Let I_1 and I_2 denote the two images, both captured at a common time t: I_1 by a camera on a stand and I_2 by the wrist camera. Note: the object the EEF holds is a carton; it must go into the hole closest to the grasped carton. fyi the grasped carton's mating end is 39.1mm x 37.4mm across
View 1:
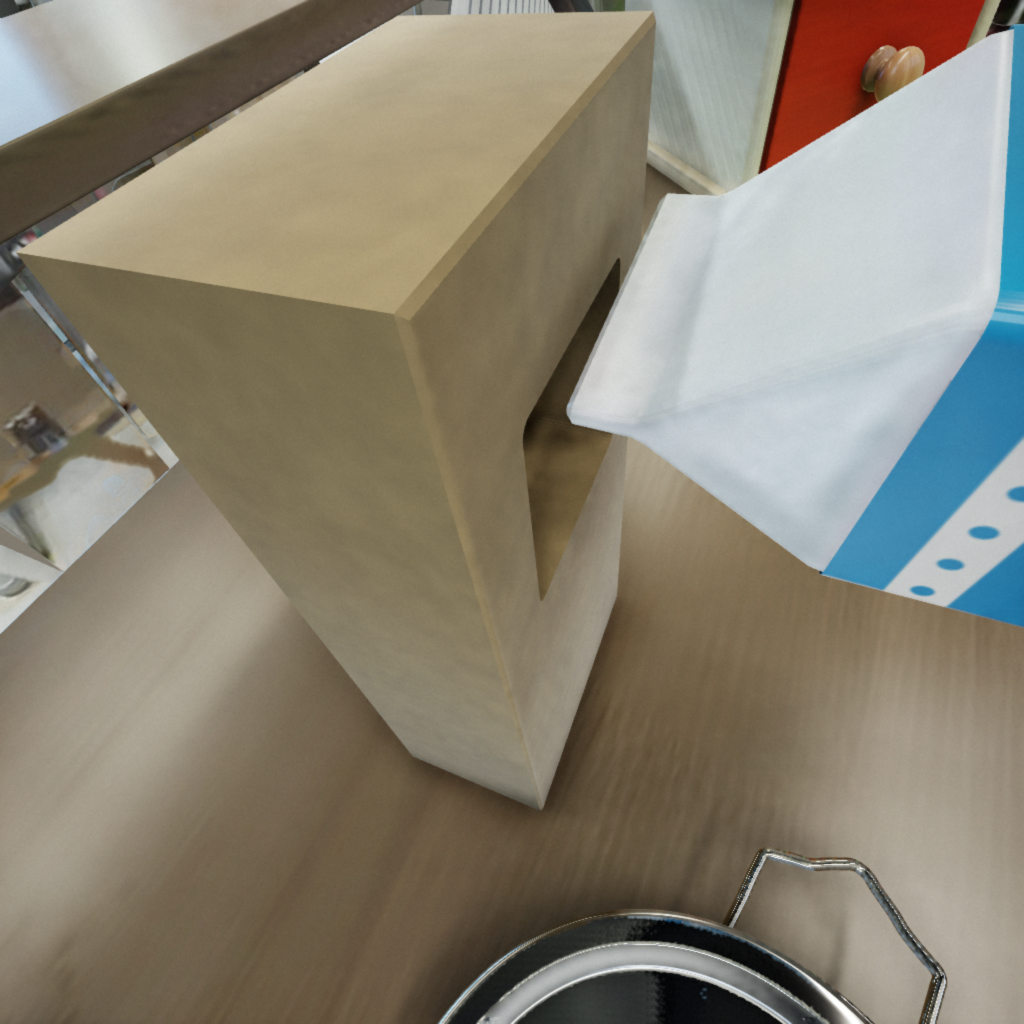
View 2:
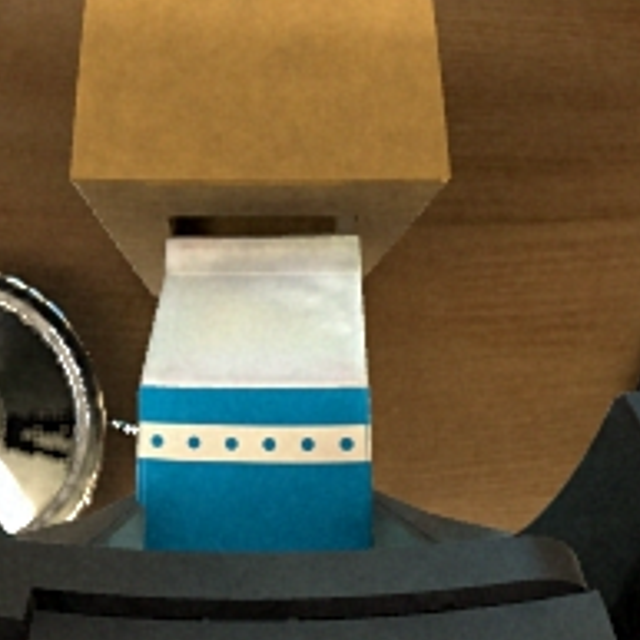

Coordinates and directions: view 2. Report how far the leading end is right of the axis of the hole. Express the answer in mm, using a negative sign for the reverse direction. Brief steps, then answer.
Leading end at (261, 235), hole at (259, 236)
Gap along the axis ≈ 5.2 mm
Pushed straight in, it lands at (261, 209)
Its miss has a component of 2.2 px right
Scale that way ≈ 4.72 px/mm
Offset = 2.2 / 4.72 = 0.5 mm
So: +0.5

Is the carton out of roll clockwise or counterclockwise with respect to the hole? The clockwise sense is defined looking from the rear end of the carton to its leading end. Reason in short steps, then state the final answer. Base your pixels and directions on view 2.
Across its leading end, its midline runs from (168, 237) to (357, 231)
Matched to the hole, that would run from (166, 234) to (356, 234)
So it's rolled about 8° counterclockwise
So: counterclockwise

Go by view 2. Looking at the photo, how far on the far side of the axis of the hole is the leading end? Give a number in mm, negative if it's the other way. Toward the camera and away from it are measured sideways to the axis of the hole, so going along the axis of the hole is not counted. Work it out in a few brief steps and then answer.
View 2: leading end at (261, 235), hole at (259, 236)
View 1: leading end at (617, 296), hole at (579, 436)
Let g be the gap along the axis, d the offset away from view 2's camera, and s the offset to the right in view 2
s ≈ 0.5 mm
In view 2 it looks -0.2 mm out along the axis: 0.98 g + 0.21 d = -0.2
In view 1 it looks -17.1 mm across the axis (down is positive): 0.67 d - 0.74 s = -17.1
Solving: g = 5.1 mm, d = -25.0 mm
So: -25.0

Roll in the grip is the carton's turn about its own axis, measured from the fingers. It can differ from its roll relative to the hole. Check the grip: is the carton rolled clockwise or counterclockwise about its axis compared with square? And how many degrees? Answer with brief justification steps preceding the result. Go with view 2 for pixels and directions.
Across its leading end, its midline runs from (168, 237) to (357, 231)
Square in the fingers, that would run from (166, 234) to (356, 234)
So it's rolled about 8° counterclockwise
So: counterclockwise, 8 degrees

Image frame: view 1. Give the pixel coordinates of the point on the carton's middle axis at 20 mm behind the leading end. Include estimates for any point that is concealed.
(795, 321)

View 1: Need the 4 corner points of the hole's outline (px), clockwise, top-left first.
(620, 250), (613, 436), (541, 605), (518, 434)

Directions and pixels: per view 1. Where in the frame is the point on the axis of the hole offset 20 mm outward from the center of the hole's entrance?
(710, 464)

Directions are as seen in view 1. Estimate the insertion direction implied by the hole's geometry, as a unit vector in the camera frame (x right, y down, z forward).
[-0.92, -0.24, 0.31]

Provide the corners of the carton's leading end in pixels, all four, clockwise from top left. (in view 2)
(166, 235), (357, 230), (357, 233), (169, 238)

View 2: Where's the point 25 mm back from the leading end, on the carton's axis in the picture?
(262, 362)

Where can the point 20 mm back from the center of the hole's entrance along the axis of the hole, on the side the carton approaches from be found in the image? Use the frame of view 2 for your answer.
(260, 323)

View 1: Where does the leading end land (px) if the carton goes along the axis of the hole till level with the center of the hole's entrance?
(575, 291)
